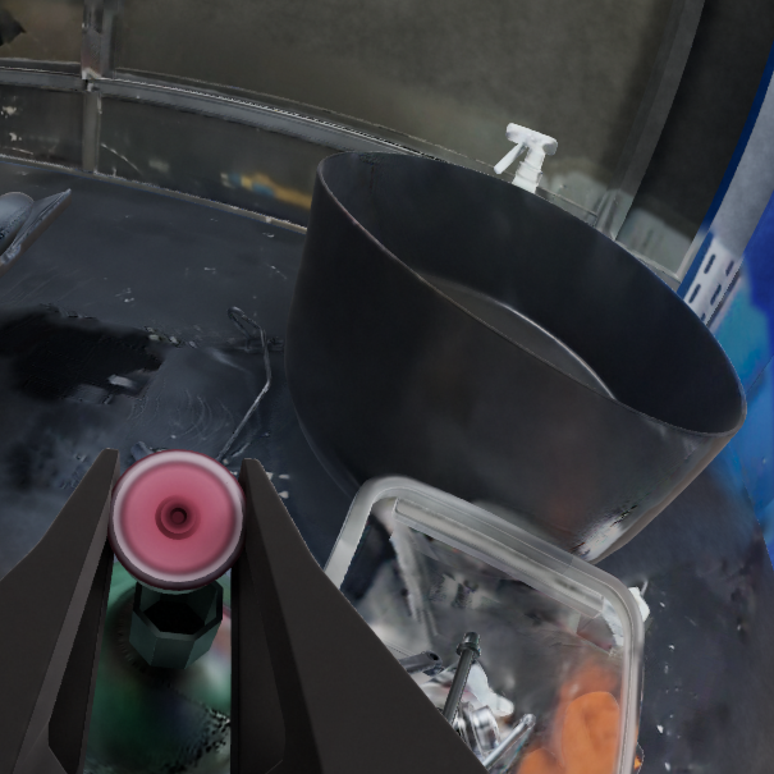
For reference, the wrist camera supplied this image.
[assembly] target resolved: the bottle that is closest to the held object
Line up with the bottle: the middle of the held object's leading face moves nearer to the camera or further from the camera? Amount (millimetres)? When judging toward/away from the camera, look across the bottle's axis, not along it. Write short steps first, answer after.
Lower end at (174, 533), bottle at (179, 599)
Gap along the axis ≈ 10.8 mm
Pushed straight on, it lands at (169, 559)
Its miss has a component of 36.6 px further from the camera
Scale that way ≈ 3.94 px/mm
Offset = 36.6 / 3.94 = 9.3 mm
Final answer: Nearer, 9.3 mm
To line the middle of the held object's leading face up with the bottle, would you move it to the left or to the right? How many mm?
Right, 4.1 mm
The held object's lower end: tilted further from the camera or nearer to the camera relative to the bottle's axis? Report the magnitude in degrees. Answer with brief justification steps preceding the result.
Lower end at (174, 533)
20 mm back along its center line: (178, 517)
If it were straight, that would be at (187, 471)
The difference has a component of 39.1 px nearer to the camera
At about 4.42 px/mm, that's 39.1 / 4.42 = 8.8 mm
Its back end leans asin(8.8 / 20) = 26° that way, so its lower end points further from the camera
Final answer: Further, 26 degrees
